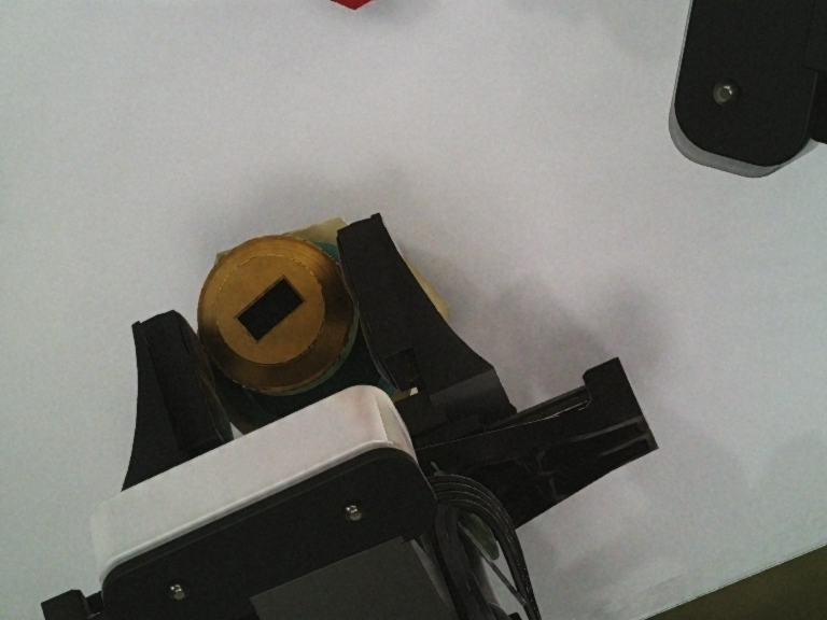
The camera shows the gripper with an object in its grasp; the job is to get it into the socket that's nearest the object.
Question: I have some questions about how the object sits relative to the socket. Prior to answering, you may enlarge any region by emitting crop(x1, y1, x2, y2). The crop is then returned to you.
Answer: crop(110, 190, 440, 520)
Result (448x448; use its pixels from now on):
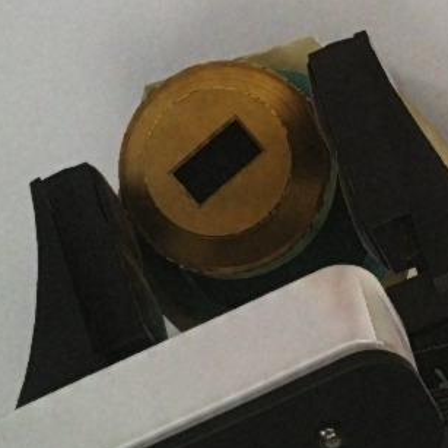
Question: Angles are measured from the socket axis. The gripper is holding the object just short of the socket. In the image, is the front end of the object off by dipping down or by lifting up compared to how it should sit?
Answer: down
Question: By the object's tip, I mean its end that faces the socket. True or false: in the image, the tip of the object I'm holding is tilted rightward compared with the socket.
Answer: True
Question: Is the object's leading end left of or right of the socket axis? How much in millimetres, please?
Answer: left, 7.2 mm
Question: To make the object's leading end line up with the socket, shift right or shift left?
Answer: right
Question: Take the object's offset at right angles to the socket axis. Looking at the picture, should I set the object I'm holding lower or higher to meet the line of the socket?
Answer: lower
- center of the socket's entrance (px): (268,206)
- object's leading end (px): (231,173)
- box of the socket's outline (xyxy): [160, 96, 378, 316]
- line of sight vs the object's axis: 13°
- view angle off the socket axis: 8°
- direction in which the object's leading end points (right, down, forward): [0.13, 0.13, 0.98]
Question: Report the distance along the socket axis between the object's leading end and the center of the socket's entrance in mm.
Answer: Hard to tell when looking along the axis: probably 0 to 53 mm. A look from the side would help.
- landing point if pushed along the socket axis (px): (233,173)
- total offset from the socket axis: 9.8 mm
